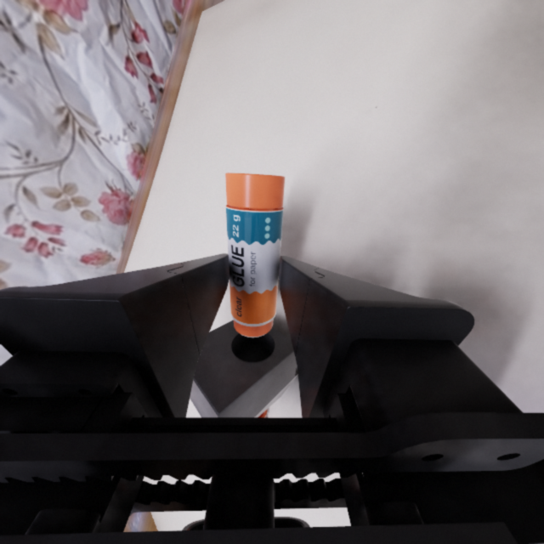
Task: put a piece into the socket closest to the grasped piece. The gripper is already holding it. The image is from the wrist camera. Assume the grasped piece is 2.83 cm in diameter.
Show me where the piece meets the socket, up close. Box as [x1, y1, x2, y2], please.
[120, 120, 410, 410]
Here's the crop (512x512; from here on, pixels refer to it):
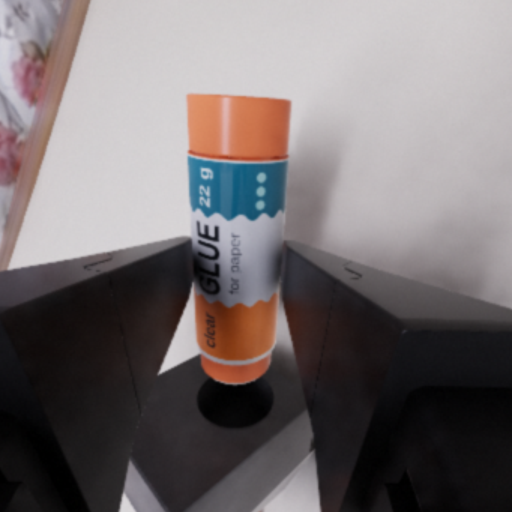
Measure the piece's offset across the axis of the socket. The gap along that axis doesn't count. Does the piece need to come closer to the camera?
Yes.
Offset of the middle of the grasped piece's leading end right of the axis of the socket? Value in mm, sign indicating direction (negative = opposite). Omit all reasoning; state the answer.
-0.2
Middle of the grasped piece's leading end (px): (236, 363)
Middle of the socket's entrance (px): (235, 396)
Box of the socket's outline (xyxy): [197, 369, 273, 428]
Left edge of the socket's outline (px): (197, 396)
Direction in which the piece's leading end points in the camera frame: [-0.05, 0.90, 0.43]
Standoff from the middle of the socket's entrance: 14.4 mm
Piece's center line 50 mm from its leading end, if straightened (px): (238, 237)
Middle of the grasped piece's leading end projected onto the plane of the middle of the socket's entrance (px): (235, 392)
